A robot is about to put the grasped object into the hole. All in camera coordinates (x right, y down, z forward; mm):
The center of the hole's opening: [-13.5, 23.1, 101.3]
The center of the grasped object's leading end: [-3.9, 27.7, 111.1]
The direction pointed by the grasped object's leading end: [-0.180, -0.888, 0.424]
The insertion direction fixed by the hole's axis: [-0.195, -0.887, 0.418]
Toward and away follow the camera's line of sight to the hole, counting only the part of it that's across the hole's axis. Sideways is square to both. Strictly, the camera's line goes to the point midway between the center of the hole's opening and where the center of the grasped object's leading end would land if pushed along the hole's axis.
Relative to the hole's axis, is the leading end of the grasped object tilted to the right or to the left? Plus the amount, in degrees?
1 degree right

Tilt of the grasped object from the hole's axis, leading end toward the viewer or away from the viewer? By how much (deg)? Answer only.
0 degrees

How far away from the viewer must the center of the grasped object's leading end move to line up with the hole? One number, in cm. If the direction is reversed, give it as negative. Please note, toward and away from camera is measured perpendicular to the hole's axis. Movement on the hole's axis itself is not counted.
-1.05

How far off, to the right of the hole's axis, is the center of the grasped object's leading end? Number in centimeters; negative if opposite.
0.97
